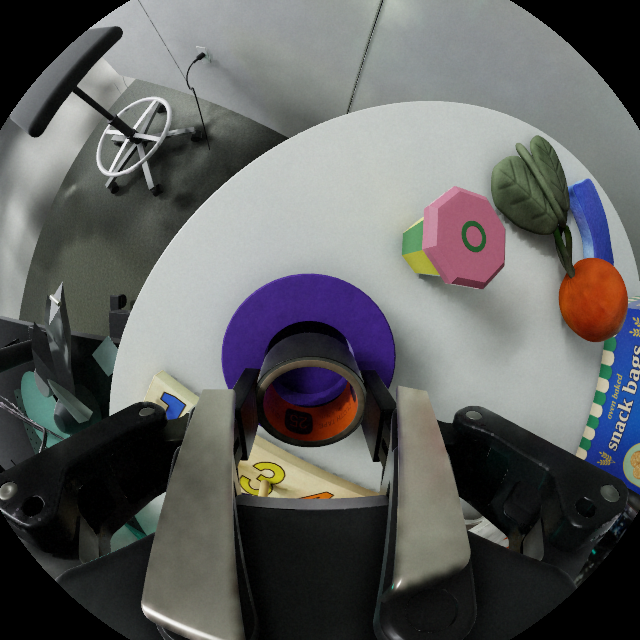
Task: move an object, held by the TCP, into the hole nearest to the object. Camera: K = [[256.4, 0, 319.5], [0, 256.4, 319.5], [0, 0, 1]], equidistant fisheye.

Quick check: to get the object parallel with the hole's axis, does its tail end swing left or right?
Right

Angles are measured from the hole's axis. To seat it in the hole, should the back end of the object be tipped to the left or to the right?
right

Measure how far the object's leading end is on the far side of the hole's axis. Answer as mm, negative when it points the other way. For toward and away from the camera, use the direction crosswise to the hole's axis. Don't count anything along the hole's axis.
2.4

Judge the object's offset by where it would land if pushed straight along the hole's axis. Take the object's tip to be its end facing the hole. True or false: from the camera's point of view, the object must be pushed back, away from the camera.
False

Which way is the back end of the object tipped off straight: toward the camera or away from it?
The back end is tipped away from the camera.

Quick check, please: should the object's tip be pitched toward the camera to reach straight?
No

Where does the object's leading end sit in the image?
[309, 376]

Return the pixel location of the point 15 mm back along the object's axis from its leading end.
[309, 393]

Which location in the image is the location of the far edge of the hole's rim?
[311, 406]

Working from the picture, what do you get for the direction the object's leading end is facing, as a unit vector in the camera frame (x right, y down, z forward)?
[-0.04, -0.29, 0.96]

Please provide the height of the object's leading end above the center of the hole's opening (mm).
9.9

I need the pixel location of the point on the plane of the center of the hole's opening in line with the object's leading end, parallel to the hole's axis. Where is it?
[309, 369]

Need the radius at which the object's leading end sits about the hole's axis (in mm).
2.4
